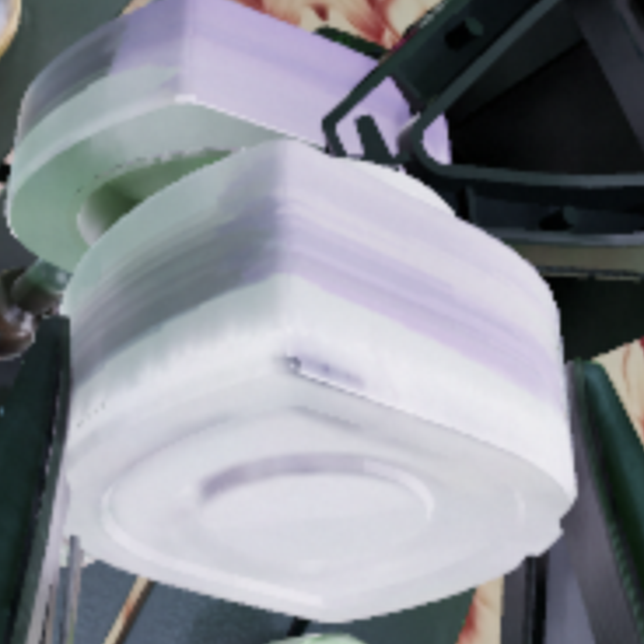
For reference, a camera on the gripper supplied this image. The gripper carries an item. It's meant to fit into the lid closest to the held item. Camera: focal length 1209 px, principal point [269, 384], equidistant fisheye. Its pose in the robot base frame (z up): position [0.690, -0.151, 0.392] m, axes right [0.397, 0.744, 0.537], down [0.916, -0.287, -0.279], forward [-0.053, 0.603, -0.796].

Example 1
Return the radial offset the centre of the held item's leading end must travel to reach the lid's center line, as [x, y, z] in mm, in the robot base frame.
[-2.0, -3.0, -12.1]
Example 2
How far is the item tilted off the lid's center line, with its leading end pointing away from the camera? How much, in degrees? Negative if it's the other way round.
12.8
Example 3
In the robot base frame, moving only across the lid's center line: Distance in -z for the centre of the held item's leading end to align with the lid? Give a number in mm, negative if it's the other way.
12
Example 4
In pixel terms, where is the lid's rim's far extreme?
[234, 291]
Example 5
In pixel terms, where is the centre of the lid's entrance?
[231, 232]
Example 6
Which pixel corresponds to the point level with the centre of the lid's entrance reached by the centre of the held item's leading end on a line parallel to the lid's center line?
[310, 203]
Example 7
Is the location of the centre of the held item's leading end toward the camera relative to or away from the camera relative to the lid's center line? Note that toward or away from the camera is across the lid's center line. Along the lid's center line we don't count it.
Toward
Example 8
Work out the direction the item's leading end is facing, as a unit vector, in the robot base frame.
[-0.81, 0.56, -0.17]
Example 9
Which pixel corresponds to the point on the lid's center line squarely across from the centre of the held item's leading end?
[229, 286]
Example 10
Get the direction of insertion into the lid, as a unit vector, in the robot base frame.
[-0.88, 0.47, 0.03]
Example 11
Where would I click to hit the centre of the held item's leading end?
[310, 259]
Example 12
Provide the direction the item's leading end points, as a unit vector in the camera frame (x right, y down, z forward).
[0.00, -0.86, 0.51]
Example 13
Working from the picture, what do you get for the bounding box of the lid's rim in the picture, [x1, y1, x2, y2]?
[77, 158, 384, 291]
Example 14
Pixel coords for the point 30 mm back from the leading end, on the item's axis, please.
[314, 495]
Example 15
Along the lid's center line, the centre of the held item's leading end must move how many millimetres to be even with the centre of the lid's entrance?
7 mm
